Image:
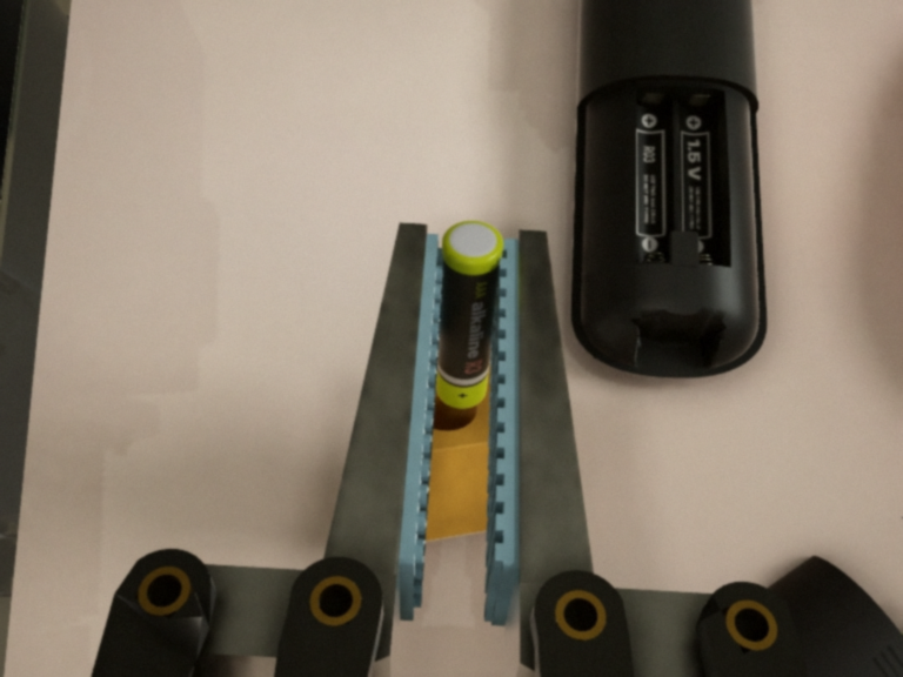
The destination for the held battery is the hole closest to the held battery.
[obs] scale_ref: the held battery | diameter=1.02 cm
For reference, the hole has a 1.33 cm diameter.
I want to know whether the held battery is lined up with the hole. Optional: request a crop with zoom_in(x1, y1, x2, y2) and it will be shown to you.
zoom_in(340, 210, 640, 510)
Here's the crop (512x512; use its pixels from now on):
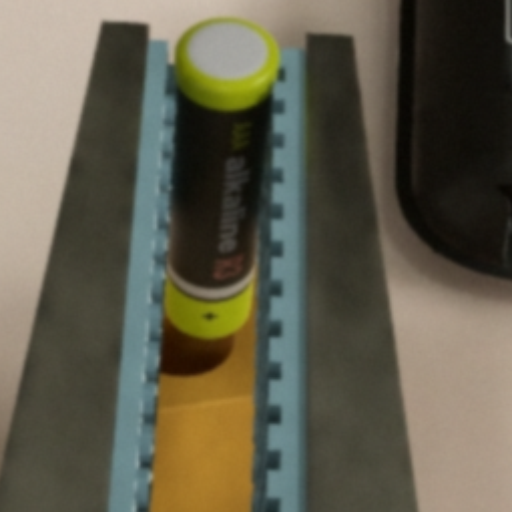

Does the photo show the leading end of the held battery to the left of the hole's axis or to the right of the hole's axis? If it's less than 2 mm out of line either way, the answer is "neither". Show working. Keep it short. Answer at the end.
Leading end at (207, 310), hole at (180, 336)
Gap along the axis ≈ 4.6 mm
Pushed straight in, it lands at (204, 337)
Its miss has a component of 24.8 px right
Scale that way ≈ 8.19 px/mm
Offset = 24.8 / 8.19 = 3.0 mm
So: Right

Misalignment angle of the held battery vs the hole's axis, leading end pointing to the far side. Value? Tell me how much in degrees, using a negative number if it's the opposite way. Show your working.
Leading end at (207, 310)
30 mm back along its center line: (220, 146)
If it were straight, that would be at (222, 110)
The difference has a component of 32.0 px to the near side
At about 5.72 px/mm, that's 32.0 / 5.72 = 5.6 mm
Its rear end leans asin(5.6 / 30) = 11° that way, so its leading end points to the far side
So: 11

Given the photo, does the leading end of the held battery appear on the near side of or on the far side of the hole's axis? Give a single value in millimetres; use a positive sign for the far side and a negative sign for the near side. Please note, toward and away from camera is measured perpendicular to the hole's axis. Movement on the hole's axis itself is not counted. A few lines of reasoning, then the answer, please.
Leading end at (207, 310), hole at (180, 336)
Gap along the axis ≈ 4.6 mm
Pushed straight in, it lands at (204, 337)
Its miss has a component of 1.0 px to the far side
Scale that way ≈ 5.82 px/mm
Offset = 1.0 / 5.82 = 0.2 mm
So: 0.2

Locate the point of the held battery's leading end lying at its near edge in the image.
(204, 345)

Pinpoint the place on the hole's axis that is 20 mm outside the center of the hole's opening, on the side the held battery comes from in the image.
(188, 212)

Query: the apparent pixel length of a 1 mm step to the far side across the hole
5.8

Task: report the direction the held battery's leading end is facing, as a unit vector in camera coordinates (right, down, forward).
[-0.04, 0.62, 0.78]
